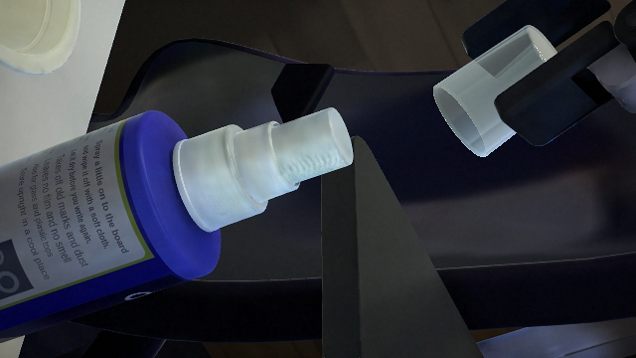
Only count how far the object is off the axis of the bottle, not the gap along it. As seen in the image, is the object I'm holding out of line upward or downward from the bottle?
downward
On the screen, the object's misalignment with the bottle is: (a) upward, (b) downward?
(b) downward
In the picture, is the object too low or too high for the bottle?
It's too low in the picture.
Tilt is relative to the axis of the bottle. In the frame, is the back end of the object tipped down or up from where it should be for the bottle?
up
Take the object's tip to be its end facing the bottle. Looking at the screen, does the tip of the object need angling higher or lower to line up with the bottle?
Higher
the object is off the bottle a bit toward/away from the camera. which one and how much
away, 2.2 mm
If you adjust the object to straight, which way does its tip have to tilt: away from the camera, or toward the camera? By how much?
Toward the camera, 6 degrees
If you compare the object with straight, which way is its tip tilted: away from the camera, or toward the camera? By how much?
Away from the camera, 6 degrees
